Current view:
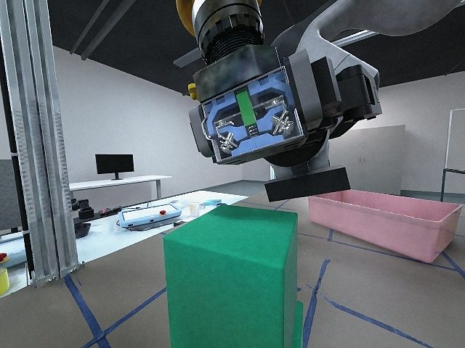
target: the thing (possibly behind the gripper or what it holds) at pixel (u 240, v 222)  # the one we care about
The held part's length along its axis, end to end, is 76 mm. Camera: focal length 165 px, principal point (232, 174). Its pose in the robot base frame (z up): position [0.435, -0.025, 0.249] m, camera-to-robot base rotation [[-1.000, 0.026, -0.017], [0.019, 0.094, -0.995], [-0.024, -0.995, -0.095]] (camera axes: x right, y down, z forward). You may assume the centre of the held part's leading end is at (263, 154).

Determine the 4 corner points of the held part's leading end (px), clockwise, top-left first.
(213, 165), (310, 136), (304, 145), (235, 165)

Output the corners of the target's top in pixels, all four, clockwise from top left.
(160, 235), (221, 203), (298, 212), (284, 267)

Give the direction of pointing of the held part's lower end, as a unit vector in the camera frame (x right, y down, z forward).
[0.25, 0.97, -0.04]

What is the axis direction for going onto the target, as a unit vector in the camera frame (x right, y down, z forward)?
[0.02, 1.00, 0.09]

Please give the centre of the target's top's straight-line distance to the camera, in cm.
8.1 cm

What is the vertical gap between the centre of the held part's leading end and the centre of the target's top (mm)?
31.2

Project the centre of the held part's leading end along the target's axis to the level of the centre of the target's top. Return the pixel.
(263, 225)

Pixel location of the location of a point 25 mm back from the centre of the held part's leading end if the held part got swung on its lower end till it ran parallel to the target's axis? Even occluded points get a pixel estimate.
(262, 93)

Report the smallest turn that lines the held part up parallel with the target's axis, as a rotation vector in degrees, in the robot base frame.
[-8, -13, 0]

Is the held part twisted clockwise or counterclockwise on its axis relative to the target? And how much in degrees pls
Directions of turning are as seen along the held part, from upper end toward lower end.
7 degrees counterclockwise

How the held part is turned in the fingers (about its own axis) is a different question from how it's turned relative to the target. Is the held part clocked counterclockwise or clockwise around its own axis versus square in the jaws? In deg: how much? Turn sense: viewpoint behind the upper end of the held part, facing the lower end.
7 degrees counterclockwise

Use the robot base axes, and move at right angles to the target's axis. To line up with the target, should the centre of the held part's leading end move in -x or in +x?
+x

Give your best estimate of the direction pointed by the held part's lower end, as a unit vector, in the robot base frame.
[-0.22, 0.14, -0.96]

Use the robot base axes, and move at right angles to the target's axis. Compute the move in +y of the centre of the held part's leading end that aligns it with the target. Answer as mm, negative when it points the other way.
-4.3

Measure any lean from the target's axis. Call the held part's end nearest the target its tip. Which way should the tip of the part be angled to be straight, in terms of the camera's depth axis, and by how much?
Away from the camera, 6°

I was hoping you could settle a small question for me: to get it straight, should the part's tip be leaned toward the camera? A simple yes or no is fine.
No

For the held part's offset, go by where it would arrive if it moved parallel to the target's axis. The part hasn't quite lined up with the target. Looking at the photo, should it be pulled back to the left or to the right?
It should be pulled back to the left.

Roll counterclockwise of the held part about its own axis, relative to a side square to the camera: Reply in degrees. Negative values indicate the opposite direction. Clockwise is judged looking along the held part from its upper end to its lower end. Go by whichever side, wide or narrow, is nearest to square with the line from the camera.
-8

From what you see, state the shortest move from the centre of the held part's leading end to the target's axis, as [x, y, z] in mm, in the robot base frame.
[10.2, -4.3, 0.0]

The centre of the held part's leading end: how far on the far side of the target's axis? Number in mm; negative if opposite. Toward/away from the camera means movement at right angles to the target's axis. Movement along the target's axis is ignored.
-3.0

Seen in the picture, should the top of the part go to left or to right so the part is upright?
right
